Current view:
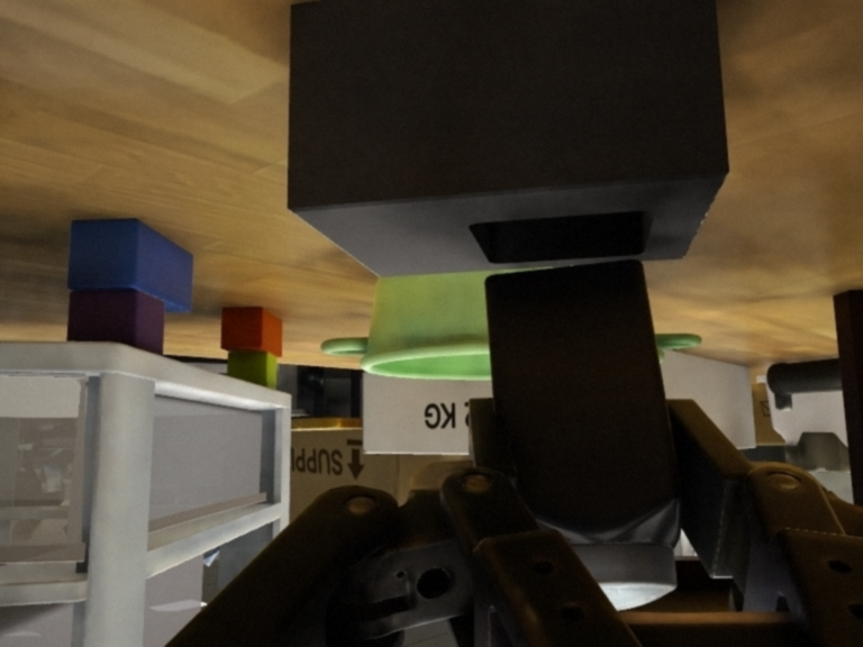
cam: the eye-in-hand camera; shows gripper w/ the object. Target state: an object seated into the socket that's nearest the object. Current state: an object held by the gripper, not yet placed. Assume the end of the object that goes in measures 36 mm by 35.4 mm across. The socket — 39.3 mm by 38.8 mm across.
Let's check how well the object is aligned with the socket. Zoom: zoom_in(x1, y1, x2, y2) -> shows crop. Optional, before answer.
zoom_in(340, 160, 820, 640)
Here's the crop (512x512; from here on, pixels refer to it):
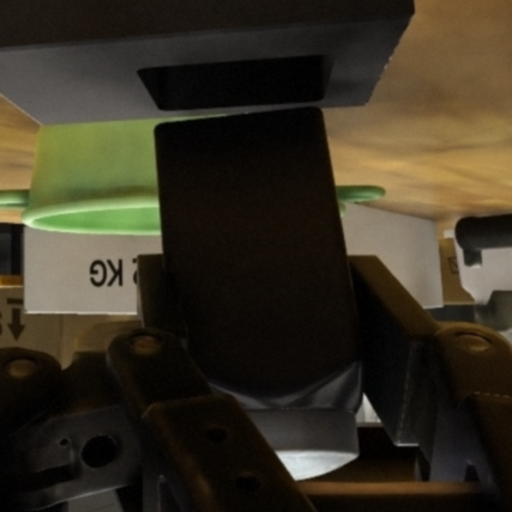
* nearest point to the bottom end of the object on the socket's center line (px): [239, 141]
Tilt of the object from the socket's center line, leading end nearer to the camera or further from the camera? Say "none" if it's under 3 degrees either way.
further
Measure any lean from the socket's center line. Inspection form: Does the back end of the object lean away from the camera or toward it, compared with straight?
The back end leans 15° toward the camera.
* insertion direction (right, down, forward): [-0.01, -0.99, 0.15]
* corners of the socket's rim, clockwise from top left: [134, 68], [337, 53], [323, 101], [160, 111]
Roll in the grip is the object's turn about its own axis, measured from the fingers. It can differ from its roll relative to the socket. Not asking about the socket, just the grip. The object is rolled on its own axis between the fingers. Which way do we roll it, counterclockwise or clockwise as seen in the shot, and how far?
Clockwise, 11°
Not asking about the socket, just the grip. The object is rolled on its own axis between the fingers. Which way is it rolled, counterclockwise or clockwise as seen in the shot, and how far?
Counterclockwise, 11°
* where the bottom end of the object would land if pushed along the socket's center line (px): [237, 96]
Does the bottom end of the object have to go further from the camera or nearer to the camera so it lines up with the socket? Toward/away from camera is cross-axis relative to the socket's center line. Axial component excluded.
nearer
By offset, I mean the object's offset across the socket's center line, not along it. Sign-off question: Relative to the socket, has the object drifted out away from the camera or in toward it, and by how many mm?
Out away from the camera, 9 mm
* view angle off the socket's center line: 75 degrees
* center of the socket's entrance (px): [236, 86]
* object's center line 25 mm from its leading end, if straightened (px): [244, 257]
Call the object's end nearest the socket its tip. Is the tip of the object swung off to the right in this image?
No.
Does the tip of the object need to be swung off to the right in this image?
Yes.
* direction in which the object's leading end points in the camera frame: [-0.01, -0.91, 0.40]
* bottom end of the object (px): [239, 148]
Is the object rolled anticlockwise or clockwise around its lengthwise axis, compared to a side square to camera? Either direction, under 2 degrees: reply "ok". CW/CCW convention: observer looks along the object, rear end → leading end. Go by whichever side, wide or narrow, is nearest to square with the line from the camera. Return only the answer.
ok
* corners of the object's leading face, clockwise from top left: [151, 122], [323, 103], [316, 171], [172, 185]
